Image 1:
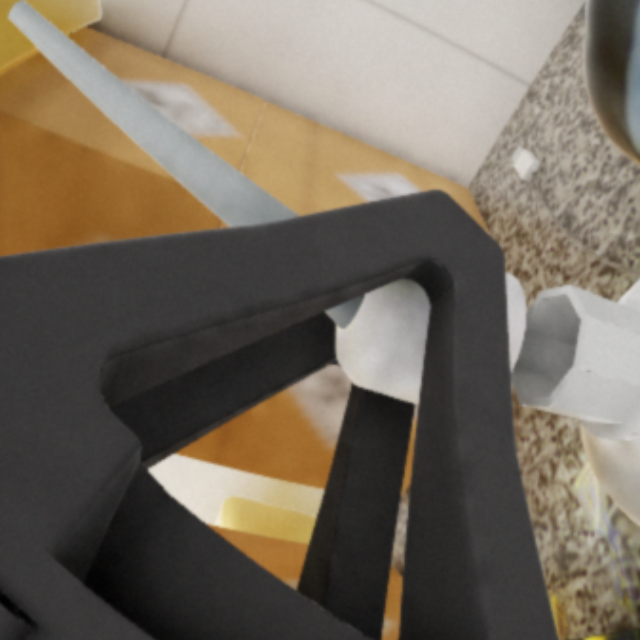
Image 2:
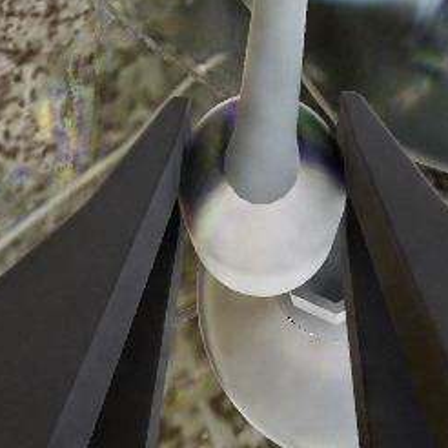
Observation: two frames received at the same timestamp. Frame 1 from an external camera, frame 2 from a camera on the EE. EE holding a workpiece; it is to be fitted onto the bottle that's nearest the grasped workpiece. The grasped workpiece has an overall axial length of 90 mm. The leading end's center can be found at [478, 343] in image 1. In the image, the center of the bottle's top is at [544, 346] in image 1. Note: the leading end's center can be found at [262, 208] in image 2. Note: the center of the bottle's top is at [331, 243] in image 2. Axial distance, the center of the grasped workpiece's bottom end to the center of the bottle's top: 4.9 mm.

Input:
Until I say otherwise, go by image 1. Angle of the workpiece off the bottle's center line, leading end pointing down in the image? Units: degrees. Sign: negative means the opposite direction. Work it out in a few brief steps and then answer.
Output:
Leading end at [478, 343]
50 mm back along its center line: [183, 224]
If it were straight, that would be at [177, 241]
The difference has a component of 18.2 px up in the image
At about 7.36 px/mm, that's 18.2 / 7.36 = 2.5 mm
Its rear end leans asin(2.5 / 50) = 3° that way, so its leading end points down in the image
Answer: 3
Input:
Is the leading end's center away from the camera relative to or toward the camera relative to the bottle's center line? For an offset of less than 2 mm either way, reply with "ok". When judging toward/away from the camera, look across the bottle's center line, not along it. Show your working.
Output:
Leading end at [478, 343], bottle at [544, 346]
Gap along the axis ≈ 4.9 mm
Pushed straight on, it lands at [503, 350]
Its miss has a component of 38.4 px away from the camera
Scale that way ≈ 3.26 px/mm
Offset = 38.4 / 3.26 = 11.8 mm
Answer: Away
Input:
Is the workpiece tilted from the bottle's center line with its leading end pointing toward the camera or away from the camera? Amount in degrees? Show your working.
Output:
If it were straight, the workpiece would be seen about 63° from end-on
It's seen about 60° from end-on
Its rear end leans 63 - 60 = 3° toward the camera, so its leading end points away from the camera
Answer: Away, 3°
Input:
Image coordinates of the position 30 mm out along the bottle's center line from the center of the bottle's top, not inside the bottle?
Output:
[361, 285]
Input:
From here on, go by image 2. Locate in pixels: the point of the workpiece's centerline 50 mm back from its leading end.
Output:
[261, 88]
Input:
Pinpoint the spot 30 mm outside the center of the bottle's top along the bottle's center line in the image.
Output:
[333, 195]
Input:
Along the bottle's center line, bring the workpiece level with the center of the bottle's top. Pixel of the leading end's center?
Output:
[264, 215]
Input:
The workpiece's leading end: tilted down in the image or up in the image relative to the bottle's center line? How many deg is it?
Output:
Down, 1°
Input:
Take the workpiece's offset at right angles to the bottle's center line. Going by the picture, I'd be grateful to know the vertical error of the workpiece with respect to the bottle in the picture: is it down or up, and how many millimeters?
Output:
Up, 4.4 mm
